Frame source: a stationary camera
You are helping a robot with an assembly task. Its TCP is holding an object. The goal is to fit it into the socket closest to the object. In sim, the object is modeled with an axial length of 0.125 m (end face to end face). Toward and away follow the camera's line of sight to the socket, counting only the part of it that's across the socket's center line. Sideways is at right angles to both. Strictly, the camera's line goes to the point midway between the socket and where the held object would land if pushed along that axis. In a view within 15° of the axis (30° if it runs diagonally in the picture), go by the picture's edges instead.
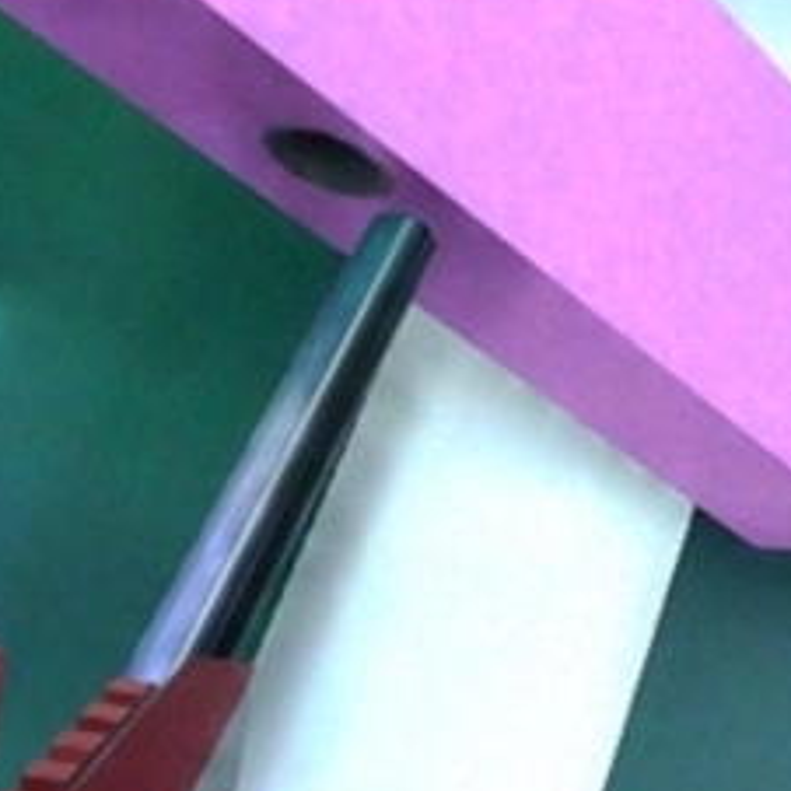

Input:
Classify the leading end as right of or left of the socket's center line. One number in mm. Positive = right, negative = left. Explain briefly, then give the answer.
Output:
Leading end at (409, 226), socket at (328, 163)
Gap along the axis ≈ 3.2 mm
Pushed straight in, it lands at (423, 191)
Its miss has a component of 98.5 px right
Scale that way ≈ 13.22 px/mm
Offset = 98.5 / 13.22 = 7.5 mm
=> 7.5
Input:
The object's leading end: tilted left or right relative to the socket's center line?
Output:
Right
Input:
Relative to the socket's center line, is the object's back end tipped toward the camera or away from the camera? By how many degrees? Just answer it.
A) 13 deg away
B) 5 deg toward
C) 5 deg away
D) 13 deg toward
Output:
D
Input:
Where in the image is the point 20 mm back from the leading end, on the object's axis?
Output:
(300, 435)
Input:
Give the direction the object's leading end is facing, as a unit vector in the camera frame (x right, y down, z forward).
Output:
[0.22, -0.74, 0.63]
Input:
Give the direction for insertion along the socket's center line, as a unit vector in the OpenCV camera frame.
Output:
[0.25, -0.86, 0.44]
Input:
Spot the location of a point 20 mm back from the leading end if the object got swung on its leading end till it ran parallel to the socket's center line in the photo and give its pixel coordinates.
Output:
(309, 463)
